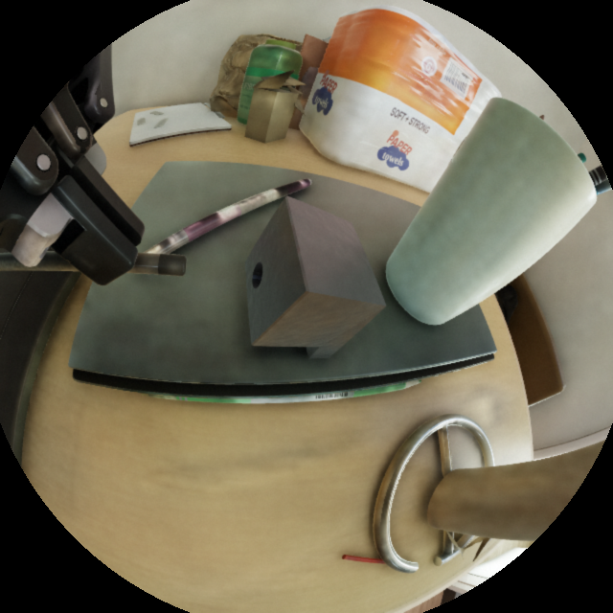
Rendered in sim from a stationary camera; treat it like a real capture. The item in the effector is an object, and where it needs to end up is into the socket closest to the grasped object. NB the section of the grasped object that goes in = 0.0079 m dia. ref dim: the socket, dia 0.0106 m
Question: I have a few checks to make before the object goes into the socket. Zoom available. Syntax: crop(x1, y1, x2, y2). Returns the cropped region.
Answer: crop(90, 180, 310, 400)
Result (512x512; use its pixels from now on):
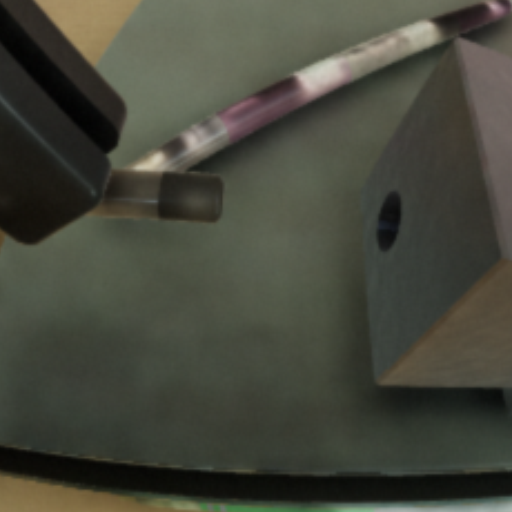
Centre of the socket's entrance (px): (388, 221)
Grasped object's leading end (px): (223, 199)
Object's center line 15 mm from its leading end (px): (135, 193)
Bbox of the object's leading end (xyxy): [221, 174, 226, 224]
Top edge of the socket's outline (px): (394, 190)
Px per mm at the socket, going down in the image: 6.0
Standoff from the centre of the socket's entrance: 27.5 mm
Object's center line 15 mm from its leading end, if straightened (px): (135, 186)
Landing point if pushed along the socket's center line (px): (378, 224)

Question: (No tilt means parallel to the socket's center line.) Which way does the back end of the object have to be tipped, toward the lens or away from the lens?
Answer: Toward the lens

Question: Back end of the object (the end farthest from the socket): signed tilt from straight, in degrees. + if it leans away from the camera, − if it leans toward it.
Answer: 5.0°

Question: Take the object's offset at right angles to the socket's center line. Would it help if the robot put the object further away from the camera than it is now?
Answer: No
